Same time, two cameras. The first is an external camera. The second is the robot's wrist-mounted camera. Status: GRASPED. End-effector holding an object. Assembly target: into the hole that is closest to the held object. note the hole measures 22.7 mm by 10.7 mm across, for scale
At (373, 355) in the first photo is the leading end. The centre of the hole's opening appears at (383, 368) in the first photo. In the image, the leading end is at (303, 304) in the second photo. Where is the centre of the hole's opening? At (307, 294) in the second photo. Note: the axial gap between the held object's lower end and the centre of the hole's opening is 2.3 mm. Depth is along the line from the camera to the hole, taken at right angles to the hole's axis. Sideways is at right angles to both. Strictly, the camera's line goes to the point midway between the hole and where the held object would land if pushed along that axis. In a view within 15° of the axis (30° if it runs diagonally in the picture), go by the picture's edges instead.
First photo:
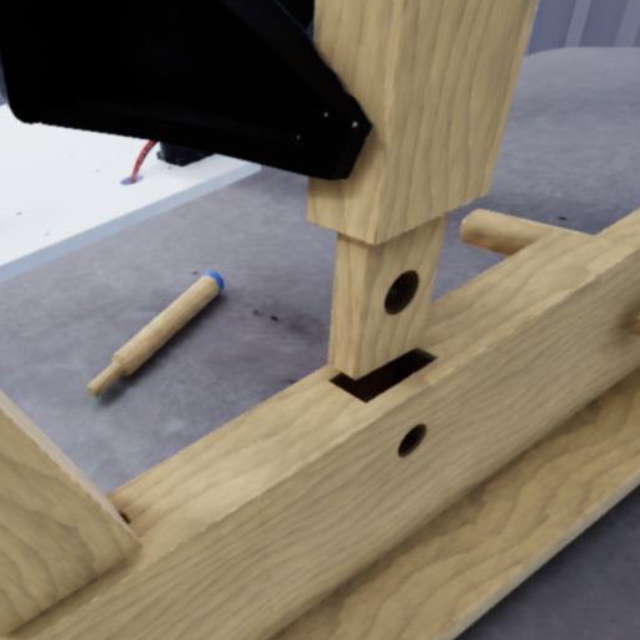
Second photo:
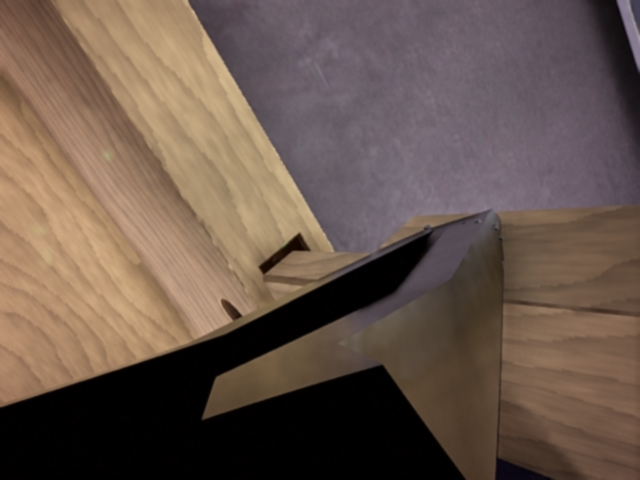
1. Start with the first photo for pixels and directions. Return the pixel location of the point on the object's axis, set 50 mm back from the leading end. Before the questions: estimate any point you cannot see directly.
(406, 131)

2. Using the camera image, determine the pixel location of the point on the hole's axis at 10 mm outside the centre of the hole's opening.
(386, 334)

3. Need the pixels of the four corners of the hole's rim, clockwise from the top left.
(330, 380), (398, 339), (436, 357), (366, 401)

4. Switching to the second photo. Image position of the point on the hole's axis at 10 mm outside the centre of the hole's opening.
(334, 299)

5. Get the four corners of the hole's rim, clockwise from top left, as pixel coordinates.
(260, 267), (299, 234), (350, 318), (315, 351)

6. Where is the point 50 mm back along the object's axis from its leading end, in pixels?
(488, 335)

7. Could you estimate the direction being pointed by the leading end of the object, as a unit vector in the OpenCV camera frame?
[-0.54, 0.00, 0.84]

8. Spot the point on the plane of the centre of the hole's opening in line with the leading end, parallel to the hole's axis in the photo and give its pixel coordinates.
(297, 303)

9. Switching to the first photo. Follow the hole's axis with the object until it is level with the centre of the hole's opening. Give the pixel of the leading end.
(372, 363)

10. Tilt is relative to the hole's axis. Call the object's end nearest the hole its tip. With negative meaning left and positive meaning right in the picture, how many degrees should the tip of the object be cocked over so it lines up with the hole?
2°

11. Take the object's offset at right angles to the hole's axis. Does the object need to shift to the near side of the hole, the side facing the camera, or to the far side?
near

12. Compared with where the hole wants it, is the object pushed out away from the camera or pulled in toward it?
Pushed out

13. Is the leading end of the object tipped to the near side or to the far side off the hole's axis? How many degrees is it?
near side, 1°

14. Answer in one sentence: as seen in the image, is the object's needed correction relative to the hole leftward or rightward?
Its needed correction is rightward.

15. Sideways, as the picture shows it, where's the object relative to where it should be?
Too far left

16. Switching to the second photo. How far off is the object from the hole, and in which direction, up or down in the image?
2.4 mm down

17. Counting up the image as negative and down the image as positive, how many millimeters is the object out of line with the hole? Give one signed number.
+2.4 mm
